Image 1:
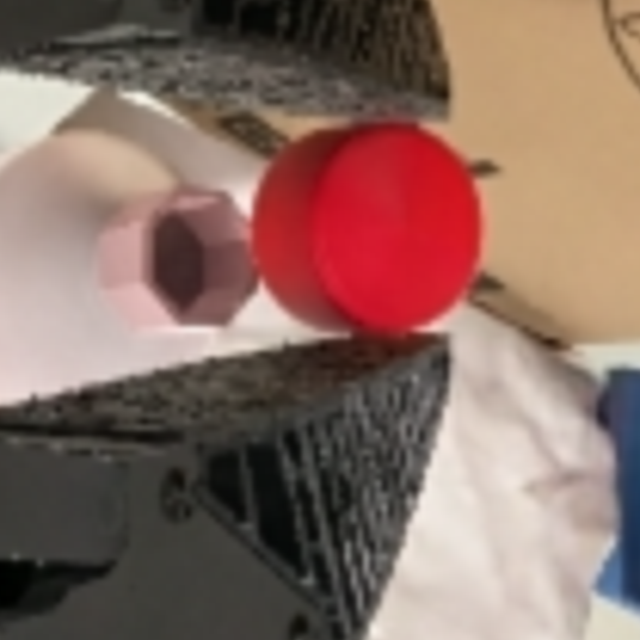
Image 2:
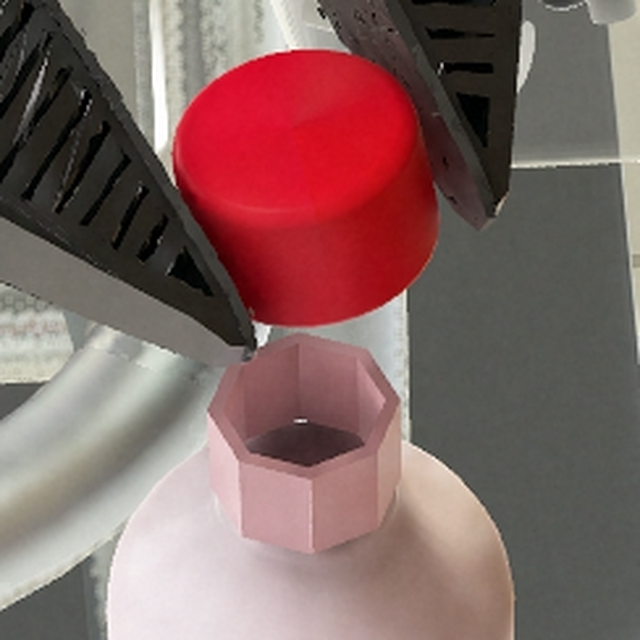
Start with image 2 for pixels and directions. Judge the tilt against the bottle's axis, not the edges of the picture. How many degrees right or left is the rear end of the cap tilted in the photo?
7° left.
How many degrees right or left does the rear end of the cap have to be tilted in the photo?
7° right.
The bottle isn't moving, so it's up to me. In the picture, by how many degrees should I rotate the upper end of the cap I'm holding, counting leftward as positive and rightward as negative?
-7°
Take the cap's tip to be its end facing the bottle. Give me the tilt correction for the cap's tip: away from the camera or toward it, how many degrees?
Away from the camera, 3°
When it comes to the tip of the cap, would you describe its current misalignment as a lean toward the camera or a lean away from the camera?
Toward
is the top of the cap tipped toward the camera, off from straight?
no
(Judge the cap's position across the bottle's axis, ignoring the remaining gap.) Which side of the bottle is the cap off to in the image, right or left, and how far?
Right, 2 mm
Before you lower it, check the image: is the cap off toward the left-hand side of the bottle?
No
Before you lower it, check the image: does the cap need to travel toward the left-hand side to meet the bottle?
Yes
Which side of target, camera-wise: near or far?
Near.
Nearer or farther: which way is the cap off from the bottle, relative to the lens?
Nearer
